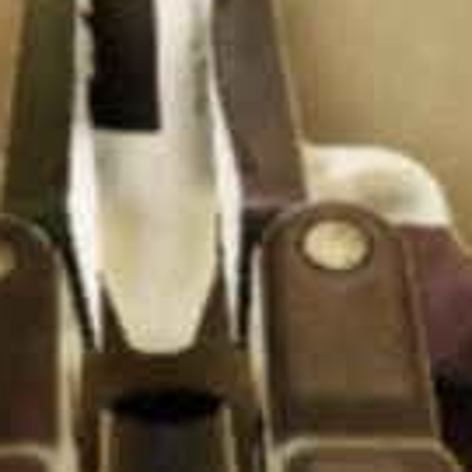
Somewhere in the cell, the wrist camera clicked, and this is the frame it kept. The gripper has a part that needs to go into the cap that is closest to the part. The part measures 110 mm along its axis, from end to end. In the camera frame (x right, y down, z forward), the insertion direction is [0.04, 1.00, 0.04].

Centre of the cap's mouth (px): (165, 407)
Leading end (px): (160, 338)
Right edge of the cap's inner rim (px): (225, 406)
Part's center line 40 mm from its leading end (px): (148, 17)
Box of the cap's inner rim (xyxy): [105, 392, 224, 425]
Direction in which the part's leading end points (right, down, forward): [0.05, 0.97, 0.25]
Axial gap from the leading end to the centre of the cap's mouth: 0.008 m
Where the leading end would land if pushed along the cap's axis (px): (163, 399)
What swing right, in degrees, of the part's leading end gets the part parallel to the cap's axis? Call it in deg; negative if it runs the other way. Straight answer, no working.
0
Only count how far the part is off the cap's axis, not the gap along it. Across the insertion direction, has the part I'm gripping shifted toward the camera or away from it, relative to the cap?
It has shifted away from the camera.
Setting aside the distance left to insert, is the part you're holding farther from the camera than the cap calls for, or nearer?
Farther
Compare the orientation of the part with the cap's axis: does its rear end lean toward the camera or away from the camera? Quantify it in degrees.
Toward, 12°
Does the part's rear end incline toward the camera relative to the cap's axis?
Yes
